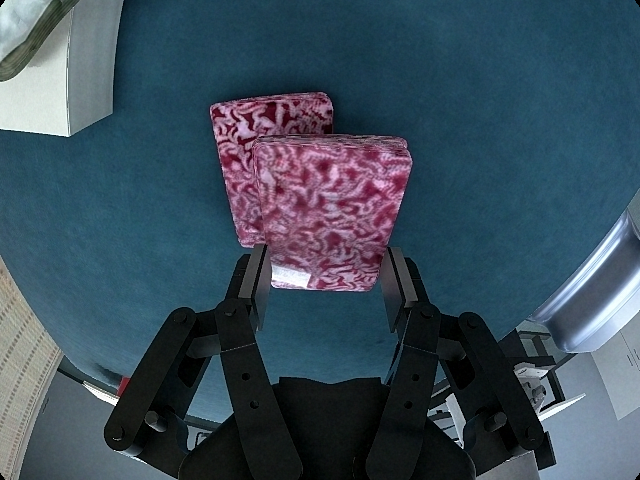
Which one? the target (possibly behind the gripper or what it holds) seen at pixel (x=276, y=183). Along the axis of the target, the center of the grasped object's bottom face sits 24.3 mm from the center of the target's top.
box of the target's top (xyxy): [209, 97, 333, 247]
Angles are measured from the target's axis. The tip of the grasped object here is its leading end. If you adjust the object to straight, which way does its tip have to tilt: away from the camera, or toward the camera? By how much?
Away from the camera, 7 degrees
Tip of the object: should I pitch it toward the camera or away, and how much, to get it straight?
Away, 7°
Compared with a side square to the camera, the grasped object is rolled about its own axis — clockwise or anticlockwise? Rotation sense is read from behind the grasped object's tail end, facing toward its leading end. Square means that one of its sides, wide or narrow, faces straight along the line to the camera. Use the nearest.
clockwise
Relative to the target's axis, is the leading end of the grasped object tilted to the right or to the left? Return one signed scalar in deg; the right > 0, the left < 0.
-1
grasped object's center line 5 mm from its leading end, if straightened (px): x=328, y=230
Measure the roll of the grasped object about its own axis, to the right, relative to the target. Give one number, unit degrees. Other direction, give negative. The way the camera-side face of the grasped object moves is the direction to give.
+1
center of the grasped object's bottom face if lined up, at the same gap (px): x=269, y=208
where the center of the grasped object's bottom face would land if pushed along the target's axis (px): x=327, y=197
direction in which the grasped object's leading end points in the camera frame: [0.01, -0.72, 0.69]
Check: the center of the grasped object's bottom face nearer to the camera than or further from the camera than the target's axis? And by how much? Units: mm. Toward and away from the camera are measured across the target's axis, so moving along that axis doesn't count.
further, 5 mm
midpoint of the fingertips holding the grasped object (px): x=327, y=262
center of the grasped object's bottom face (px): x=328, y=224
